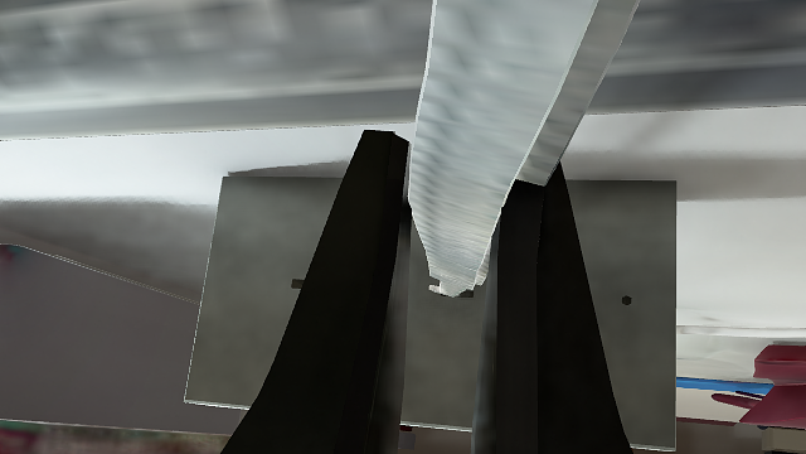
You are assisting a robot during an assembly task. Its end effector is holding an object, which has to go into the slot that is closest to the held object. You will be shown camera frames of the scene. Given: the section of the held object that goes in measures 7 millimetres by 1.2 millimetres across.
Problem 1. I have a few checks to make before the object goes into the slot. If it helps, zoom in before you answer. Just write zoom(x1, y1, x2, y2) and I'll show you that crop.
zoom(370, 210, 500, 340)
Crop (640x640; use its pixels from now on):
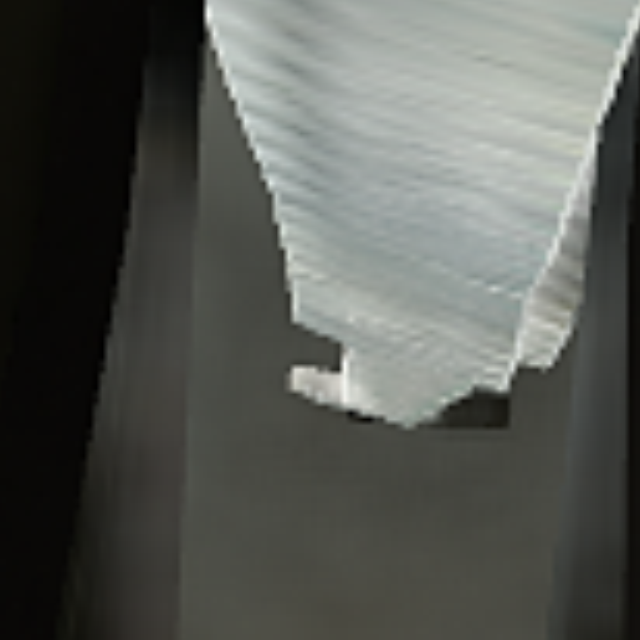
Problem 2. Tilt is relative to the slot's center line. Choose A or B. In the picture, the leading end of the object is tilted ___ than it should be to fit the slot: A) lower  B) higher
B
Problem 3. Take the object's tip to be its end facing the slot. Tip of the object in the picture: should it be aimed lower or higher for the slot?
lower
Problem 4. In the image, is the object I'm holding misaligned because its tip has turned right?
No
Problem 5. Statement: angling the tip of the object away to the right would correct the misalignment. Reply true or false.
true
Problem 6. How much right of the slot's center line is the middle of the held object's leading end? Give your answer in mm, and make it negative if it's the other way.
-2.5
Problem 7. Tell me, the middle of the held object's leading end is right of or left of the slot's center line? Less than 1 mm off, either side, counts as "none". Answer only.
Left
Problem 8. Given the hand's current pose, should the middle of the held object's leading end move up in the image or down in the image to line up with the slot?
Up
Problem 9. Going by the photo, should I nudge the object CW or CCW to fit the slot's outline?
Nudge it 12° CCW.
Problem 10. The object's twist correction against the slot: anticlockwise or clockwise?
The twist correction is anticlockwise.
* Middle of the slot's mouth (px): (429, 400)
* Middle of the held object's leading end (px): (356, 400)
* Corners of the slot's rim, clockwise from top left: (351, 372), (513, 380), (509, 429), (347, 420)
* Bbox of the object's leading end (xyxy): [296, 371, 417, 430]
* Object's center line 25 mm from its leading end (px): (366, 344)
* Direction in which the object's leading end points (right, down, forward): [0.04, 0.18, 0.98]
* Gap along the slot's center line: 6.3 mm
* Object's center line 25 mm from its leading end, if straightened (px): (240, 282)
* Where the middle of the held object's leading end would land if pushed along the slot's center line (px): (381, 426)
